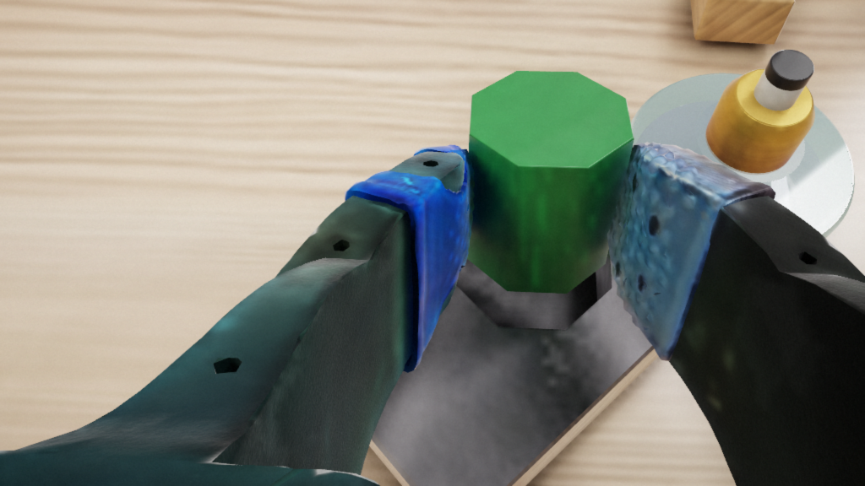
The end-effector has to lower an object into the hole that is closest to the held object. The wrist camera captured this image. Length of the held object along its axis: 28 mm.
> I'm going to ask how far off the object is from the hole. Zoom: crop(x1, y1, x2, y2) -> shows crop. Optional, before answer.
crop(360, 60, 680, 380)
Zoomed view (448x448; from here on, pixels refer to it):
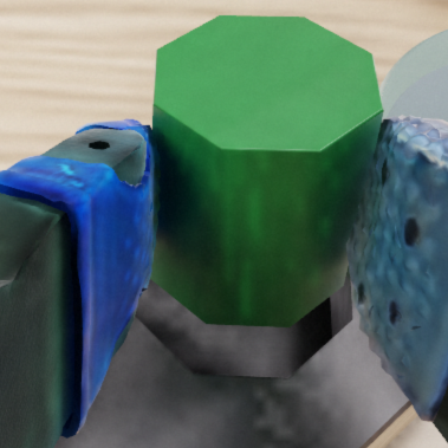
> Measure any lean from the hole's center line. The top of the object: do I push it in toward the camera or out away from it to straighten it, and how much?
In toward the camera, 15 degrees
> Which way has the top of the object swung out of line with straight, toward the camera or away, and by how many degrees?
Away from the camera, 15°
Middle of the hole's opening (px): (240, 274)
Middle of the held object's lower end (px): (245, 254)
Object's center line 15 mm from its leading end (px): (255, 167)
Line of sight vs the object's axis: 44°
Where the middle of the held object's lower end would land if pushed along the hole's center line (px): (241, 273)
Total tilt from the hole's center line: 15°
